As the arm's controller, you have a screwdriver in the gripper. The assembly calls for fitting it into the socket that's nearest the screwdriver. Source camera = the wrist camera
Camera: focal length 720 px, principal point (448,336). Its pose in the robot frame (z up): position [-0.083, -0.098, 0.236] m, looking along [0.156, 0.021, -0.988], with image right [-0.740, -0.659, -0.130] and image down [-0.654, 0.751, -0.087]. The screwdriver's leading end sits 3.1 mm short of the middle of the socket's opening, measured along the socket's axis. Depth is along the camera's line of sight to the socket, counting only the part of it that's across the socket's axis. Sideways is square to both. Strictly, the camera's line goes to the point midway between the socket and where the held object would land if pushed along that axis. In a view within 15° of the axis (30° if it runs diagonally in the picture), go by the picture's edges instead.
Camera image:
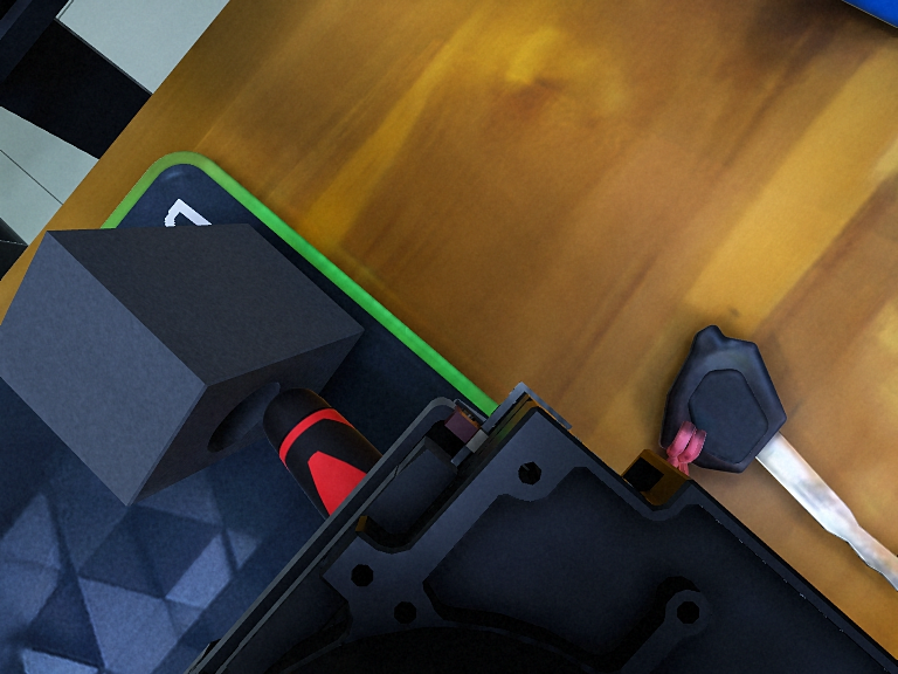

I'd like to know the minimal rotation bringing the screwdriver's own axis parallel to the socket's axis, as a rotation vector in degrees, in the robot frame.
[0, -14, 1]

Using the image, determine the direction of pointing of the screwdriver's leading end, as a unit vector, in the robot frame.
[0.97, -0.02, -0.25]

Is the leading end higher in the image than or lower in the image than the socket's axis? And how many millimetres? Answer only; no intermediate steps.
higher, 9 mm

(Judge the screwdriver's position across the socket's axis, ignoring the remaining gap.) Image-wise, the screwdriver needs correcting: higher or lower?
Lower

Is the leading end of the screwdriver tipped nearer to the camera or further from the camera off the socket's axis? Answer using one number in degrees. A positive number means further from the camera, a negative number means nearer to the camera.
13

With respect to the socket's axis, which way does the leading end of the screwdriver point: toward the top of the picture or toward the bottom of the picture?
up

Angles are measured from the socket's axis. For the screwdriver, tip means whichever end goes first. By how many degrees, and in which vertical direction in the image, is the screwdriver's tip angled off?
5° up
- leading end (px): (280,401)
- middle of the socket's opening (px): (245,417)
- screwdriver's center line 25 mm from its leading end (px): (339,469)
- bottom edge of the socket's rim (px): (209,452)
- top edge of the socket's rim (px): (279,383)
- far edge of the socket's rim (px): (254,425)
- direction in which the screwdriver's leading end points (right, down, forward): [-0.67, -0.63, 0.39]
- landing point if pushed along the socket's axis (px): (271,393)
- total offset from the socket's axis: 9 mm
